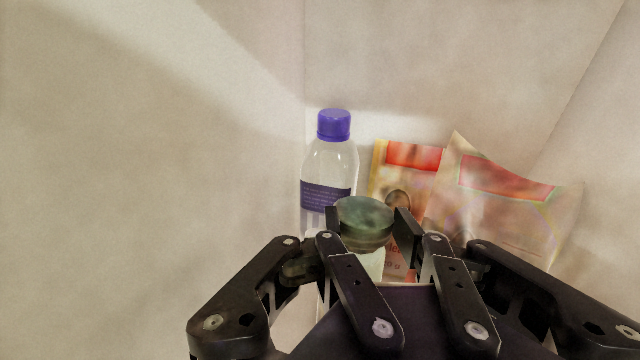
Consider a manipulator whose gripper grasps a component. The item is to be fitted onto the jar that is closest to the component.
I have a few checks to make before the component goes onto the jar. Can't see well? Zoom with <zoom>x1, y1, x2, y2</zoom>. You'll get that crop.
<zoom>320, 190, 420, 290</zoom>
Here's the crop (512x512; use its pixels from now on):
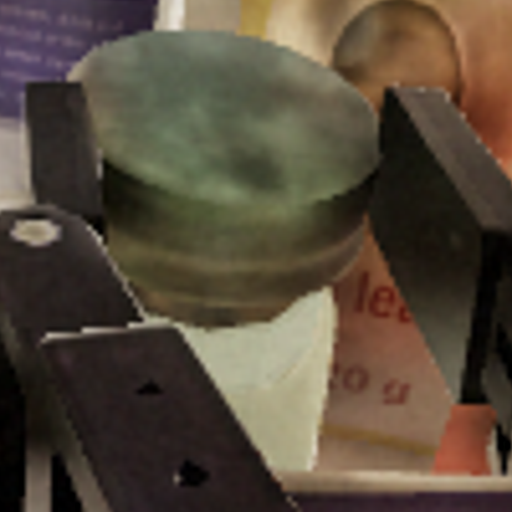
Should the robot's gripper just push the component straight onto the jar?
Not yet. Swing the component's back end 8° toward the camera, pivoting on its bottom. Move the component 5 mm away from the camera. Then slide it straight on.
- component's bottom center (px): (203, 200)
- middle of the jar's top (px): (198, 235)
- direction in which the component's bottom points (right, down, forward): [-0.07, 0.90, 0.42]
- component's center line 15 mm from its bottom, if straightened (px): (216, 118)
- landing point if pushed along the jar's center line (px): (194, 261)
